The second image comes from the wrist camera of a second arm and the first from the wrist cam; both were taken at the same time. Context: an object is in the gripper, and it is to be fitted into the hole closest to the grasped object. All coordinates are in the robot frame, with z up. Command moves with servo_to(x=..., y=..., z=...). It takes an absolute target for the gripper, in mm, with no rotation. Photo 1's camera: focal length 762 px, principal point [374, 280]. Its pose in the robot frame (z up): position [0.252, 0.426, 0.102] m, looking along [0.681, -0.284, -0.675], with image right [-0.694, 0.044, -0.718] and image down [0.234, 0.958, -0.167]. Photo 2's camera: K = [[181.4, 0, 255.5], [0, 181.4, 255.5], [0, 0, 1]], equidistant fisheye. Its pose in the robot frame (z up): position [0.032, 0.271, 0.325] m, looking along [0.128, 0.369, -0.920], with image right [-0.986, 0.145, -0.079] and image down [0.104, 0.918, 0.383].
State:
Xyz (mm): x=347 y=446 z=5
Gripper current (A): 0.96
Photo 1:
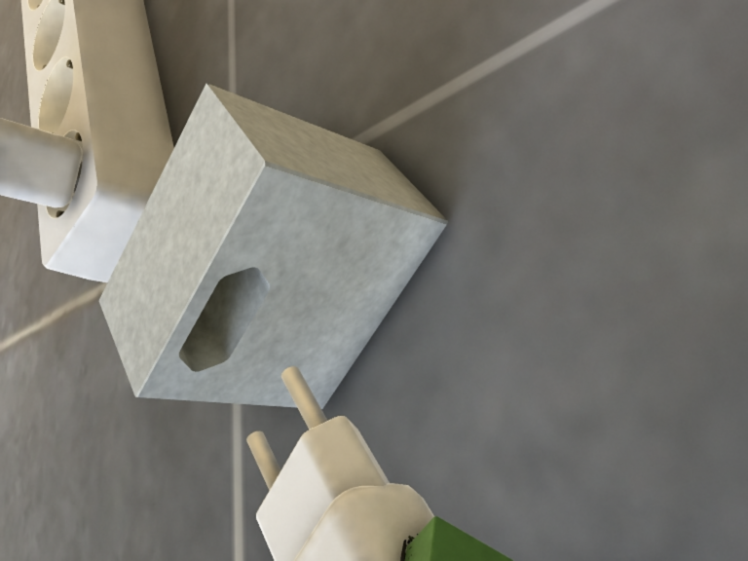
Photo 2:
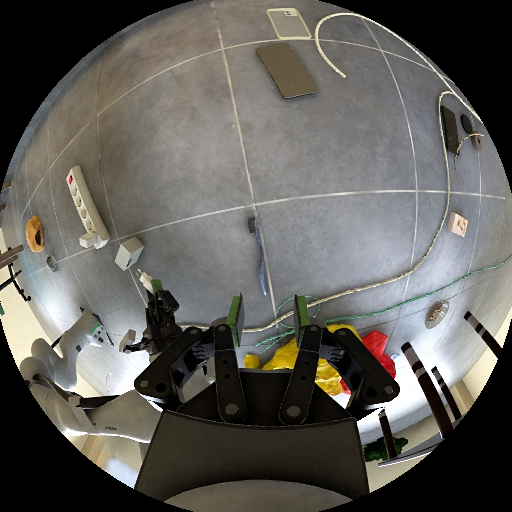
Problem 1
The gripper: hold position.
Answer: servo_to(x=347, y=446, z=5)
